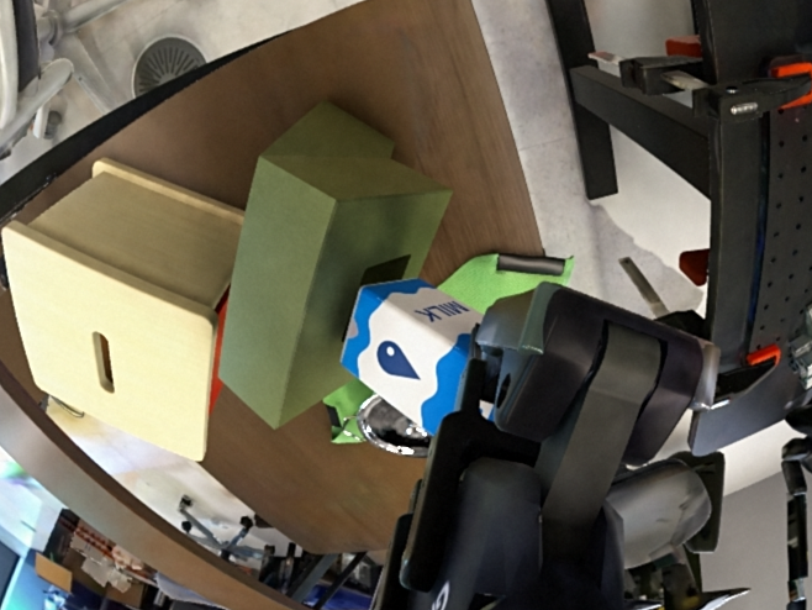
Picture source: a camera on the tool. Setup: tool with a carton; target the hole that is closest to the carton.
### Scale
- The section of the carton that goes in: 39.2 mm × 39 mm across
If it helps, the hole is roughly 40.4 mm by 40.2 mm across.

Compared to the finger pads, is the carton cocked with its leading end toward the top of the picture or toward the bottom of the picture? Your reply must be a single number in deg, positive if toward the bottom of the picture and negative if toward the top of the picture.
0
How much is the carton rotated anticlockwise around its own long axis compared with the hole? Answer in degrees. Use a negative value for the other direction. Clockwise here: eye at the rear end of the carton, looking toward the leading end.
-2
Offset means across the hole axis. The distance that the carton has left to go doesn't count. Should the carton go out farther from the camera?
Yes
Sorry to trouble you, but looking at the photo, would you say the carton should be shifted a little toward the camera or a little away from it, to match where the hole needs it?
away
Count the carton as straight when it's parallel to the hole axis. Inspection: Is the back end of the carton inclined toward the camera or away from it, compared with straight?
The back end is inclined 12° toward the camera.
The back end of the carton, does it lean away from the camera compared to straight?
No
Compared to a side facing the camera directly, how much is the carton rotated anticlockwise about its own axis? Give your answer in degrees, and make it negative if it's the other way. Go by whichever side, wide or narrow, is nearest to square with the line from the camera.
31
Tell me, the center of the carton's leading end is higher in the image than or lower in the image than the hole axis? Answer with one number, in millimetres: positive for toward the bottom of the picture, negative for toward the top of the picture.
8.3
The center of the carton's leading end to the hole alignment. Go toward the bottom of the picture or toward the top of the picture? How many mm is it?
Up, 8.3 mm
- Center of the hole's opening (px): [377, 297]
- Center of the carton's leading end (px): [376, 318]
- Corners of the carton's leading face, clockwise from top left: [356, 285], [414, 276], [393, 345], [336, 363]
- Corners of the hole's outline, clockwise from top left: [365, 268], [412, 253], [386, 319], [339, 344]
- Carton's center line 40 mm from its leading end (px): [446, 365]
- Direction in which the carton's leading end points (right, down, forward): [-0.78, -0.41, 0.47]
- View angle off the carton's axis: 57 degrees
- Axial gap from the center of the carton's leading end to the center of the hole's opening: 9.4 mm
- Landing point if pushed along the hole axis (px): [360, 307]
